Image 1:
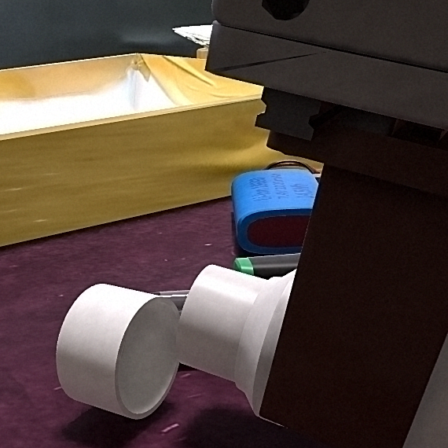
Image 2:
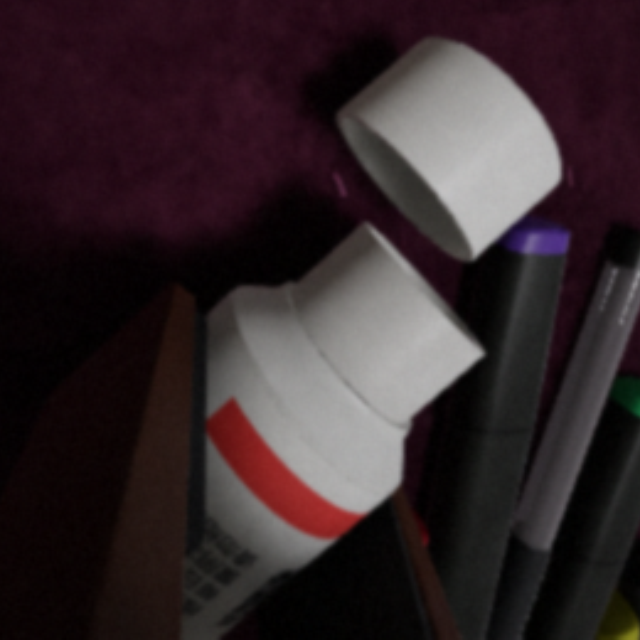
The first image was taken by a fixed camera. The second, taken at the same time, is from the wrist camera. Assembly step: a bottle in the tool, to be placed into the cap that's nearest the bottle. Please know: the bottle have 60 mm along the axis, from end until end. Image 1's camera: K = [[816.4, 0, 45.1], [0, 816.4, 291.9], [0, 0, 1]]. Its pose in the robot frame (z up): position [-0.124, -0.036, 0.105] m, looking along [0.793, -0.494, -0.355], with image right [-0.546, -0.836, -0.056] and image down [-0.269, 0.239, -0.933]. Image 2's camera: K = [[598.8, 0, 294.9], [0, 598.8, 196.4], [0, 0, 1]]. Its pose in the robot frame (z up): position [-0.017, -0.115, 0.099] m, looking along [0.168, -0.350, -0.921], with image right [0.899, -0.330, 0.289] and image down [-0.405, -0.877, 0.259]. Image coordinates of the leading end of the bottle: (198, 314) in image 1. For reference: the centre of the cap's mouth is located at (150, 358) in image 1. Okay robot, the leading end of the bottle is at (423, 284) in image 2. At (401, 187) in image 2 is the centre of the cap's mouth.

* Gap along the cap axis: 7.9 mm
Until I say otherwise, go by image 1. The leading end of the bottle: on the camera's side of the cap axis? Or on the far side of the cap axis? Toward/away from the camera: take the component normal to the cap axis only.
Far side
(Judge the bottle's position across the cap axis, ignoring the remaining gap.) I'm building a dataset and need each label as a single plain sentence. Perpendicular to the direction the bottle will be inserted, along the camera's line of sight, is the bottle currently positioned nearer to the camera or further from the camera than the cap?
It is positioned further from the camera.
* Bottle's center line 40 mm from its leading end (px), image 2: (226, 459)
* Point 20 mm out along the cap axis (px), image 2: (303, 272)
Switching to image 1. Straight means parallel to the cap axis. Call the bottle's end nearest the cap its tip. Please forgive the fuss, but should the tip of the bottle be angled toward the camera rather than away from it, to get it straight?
No
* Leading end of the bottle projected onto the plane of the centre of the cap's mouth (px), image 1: (169, 308)
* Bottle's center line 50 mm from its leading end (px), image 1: (418, 383)
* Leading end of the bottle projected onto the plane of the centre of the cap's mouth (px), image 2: (464, 248)
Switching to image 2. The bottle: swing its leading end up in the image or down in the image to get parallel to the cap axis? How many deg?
Down, 1°
